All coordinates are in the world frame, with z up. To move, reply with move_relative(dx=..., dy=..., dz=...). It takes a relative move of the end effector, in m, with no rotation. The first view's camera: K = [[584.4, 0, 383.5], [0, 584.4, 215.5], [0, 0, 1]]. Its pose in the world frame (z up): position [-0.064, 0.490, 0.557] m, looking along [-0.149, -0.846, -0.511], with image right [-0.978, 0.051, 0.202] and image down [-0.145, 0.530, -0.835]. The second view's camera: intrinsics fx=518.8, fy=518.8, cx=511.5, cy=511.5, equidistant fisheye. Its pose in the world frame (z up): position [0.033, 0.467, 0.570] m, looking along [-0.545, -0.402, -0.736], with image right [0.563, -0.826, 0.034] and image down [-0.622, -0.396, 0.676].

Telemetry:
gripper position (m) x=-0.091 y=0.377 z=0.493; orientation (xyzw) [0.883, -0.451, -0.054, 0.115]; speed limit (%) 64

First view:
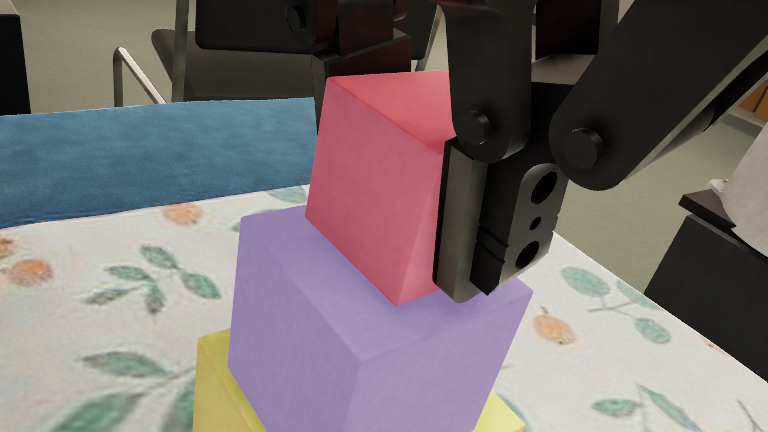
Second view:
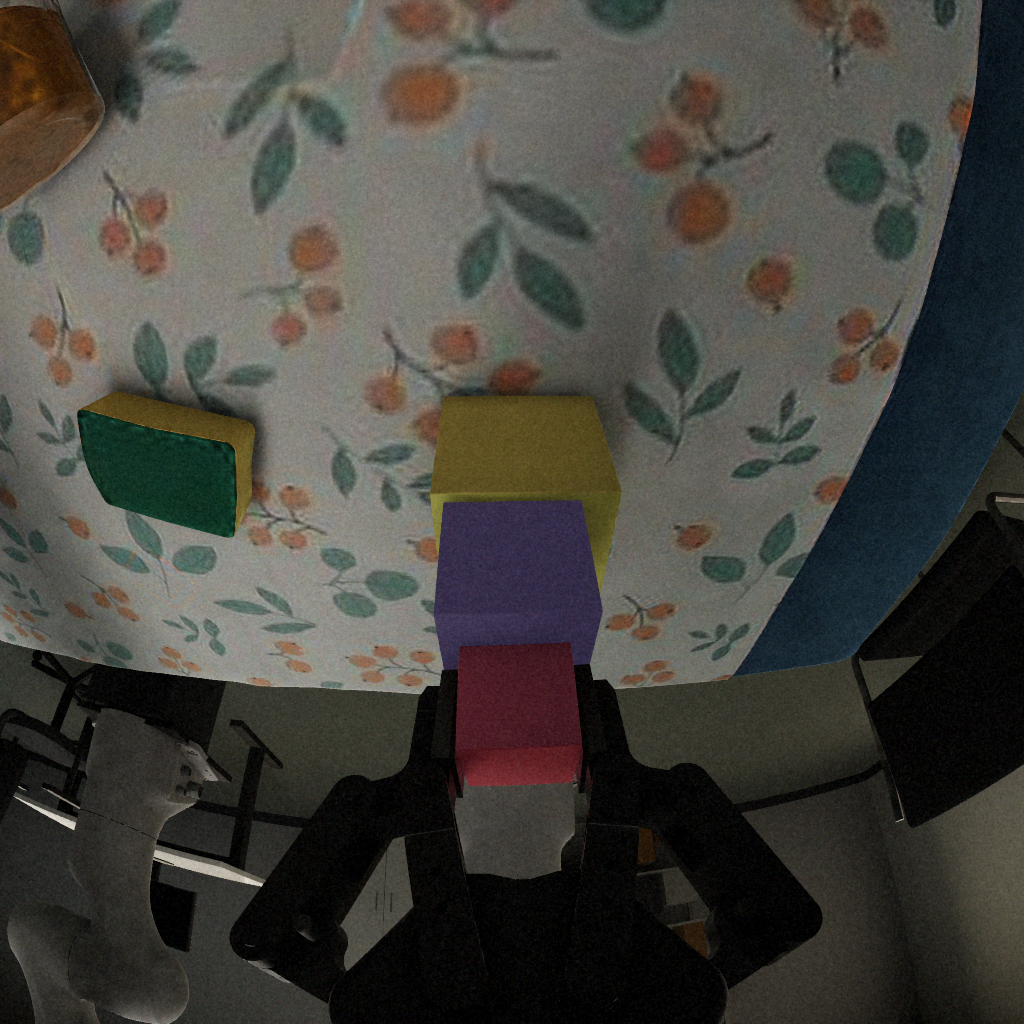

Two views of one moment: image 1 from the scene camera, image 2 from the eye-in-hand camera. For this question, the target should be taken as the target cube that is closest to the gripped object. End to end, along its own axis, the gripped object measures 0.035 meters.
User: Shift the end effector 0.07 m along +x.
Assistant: move_relative(dx=0.070, dy=0.000, dz=0.000)
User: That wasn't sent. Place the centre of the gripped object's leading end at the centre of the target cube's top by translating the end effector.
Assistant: move_relative(dx=0.004, dy=0.002, dz=-0.003)
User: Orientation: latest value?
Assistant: [0.883, -0.451, -0.054, 0.115]
